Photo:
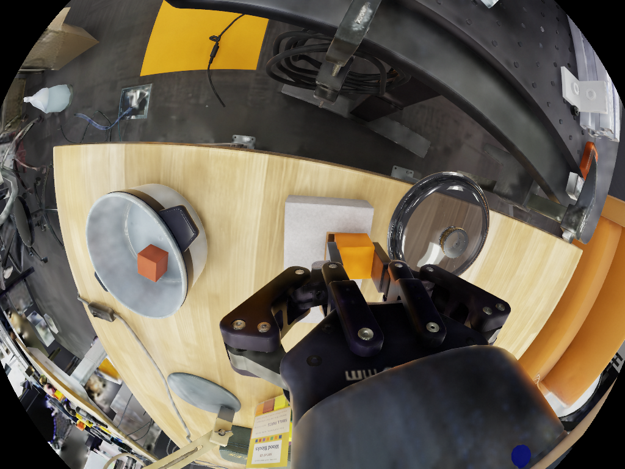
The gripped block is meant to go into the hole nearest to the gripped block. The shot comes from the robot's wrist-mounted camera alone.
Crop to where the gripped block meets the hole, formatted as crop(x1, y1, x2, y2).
crop(310, 190, 410, 290)
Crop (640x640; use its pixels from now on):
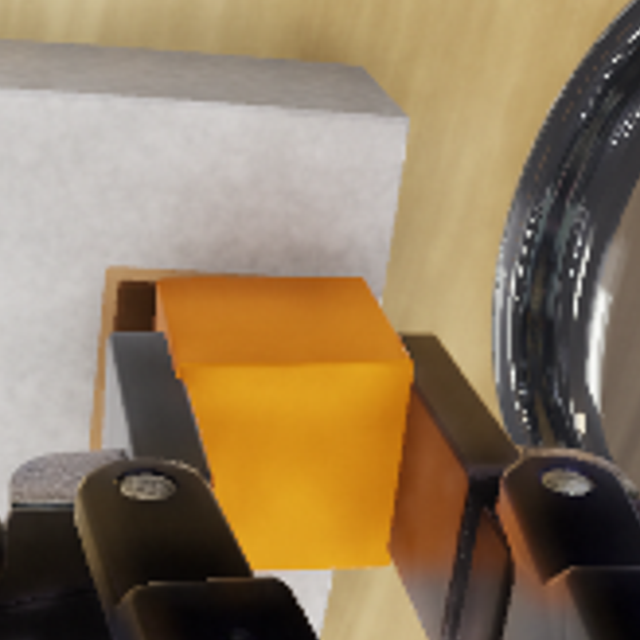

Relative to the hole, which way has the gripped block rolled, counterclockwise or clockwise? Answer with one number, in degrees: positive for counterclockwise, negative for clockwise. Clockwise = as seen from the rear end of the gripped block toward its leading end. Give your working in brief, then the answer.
Across its leading end, its midline runs from (153, 374) to (356, 371)
Matched to the hole, that would run from (153, 368) to (355, 378)
So it's rolled about 4° counterclockwise
Final answer: 4

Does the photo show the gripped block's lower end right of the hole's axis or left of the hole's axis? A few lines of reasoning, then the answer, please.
Leading end at (255, 373), hole at (215, 387)
Gap along the axis ≈ 1.2 mm
Pushed straight in, it lands at (254, 369)
Its miss has a component of 42.6 px right
Scale that way ≈ 7.91 px/mm
Offset = 42.6 / 7.91 = 5.4 mm
Final answer: Right

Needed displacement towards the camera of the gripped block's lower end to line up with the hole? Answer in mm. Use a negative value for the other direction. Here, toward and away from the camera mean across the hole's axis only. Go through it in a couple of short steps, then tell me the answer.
Leading end at (255, 373), hole at (215, 387)
Gap along the axis ≈ 1.2 mm
Pushed straight in, it lands at (254, 369)
Its miss has a component of 5.5 px closer to the camera
Scale that way ≈ 7.07 px/mm
Offset = 5.5 / 7.07 = 0.8 mm
Final answer: -0.8

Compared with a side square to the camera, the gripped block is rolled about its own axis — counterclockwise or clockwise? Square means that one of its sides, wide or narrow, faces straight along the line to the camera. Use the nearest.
Clockwise
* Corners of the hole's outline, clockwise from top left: (118, 279), (335, 292), (304, 486), (99, 476)
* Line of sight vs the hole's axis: 27 deg
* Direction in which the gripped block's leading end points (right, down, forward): [0.00, -0.37, 0.93]
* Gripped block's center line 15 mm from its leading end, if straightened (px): (274, 428)
